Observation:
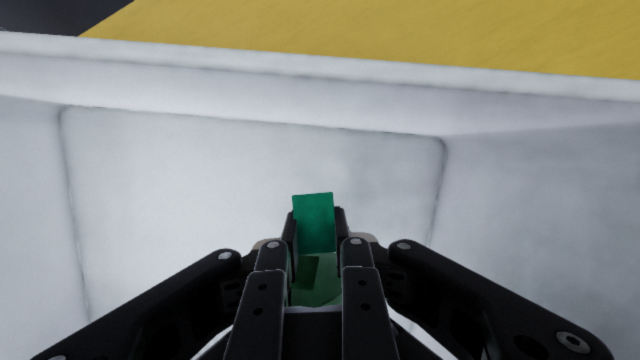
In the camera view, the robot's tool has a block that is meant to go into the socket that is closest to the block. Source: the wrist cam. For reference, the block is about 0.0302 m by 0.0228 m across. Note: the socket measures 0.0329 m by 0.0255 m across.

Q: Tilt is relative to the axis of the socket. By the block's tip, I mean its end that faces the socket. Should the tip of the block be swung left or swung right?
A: It should be swung left.
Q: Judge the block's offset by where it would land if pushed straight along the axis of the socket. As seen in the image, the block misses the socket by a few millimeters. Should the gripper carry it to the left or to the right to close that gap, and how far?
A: To the left, 13.7 mm
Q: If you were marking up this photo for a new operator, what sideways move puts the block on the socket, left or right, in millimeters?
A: Left, 13.7 mm
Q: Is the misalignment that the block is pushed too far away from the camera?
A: Yes
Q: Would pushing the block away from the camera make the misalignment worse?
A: Yes
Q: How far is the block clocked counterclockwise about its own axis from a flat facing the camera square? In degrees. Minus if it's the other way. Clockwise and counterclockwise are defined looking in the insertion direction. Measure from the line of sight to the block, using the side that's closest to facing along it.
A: -2
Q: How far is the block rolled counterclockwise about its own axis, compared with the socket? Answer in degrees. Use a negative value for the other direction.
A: 6
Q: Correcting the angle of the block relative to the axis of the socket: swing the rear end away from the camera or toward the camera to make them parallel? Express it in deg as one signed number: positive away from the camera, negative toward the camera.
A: -17
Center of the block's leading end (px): (317, 247)
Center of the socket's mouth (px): (295, 270)
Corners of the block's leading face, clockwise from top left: (301, 244), (335, 241), (338, 252), (296, 255)
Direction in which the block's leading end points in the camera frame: [0.09, 0.99, -0.07]
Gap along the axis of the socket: 11.2 mm
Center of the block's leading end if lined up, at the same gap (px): (294, 252)
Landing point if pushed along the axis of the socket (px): (317, 264)
